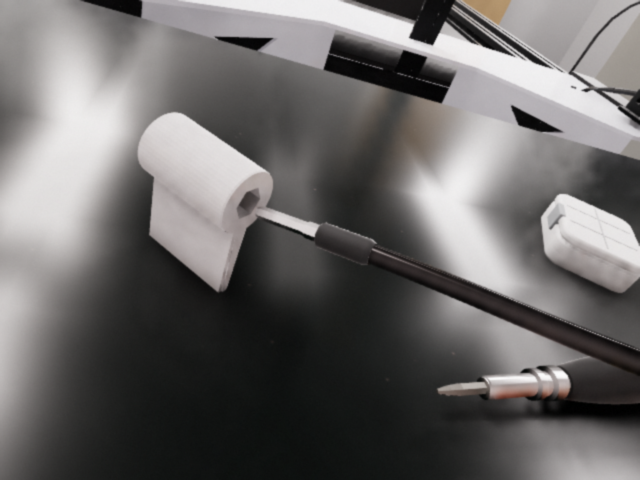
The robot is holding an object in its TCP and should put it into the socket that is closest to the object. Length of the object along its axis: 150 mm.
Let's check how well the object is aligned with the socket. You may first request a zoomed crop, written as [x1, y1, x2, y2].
[230, 170, 370, 310]
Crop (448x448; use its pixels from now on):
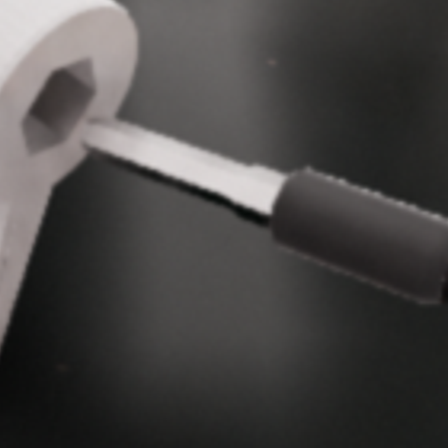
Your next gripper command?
Tilt the object's tail end 13° down in the image and 4° away from the camera, pivoting on its leading end. Move the object 3 mm towards the camera. Then guide it straight in.
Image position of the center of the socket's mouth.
(59,107)
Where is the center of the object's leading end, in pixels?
(87,132)
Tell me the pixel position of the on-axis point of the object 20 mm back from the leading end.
(282,205)
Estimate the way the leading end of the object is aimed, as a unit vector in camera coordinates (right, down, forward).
[-0.87, -0.33, 0.36]
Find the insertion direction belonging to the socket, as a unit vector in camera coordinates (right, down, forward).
[-0.77, -0.55, 0.31]
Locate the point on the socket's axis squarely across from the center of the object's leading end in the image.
(78,120)
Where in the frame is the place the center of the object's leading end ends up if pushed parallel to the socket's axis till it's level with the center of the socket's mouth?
(69,118)
